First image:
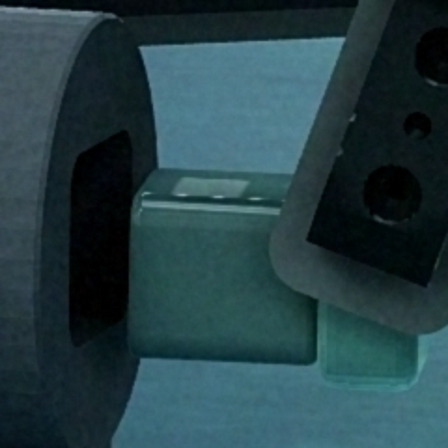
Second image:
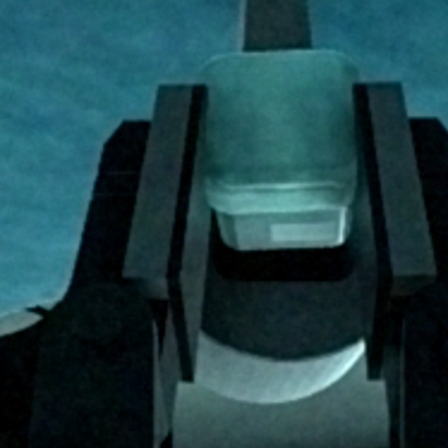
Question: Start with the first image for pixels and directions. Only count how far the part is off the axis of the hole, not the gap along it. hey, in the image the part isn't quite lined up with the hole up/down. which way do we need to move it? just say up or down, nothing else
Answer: up

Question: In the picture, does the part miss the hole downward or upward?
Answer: It misses downward in the picture.

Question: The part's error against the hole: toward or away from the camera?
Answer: Away

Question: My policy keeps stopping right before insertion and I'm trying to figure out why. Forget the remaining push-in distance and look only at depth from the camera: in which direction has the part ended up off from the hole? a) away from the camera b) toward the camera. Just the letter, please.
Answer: a

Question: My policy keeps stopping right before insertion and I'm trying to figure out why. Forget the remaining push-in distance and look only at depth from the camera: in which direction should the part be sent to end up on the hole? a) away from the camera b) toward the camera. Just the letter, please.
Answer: b

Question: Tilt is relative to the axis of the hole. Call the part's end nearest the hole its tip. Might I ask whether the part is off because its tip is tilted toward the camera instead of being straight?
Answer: Yes

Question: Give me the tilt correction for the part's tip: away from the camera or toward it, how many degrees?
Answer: Away from the camera, 8°
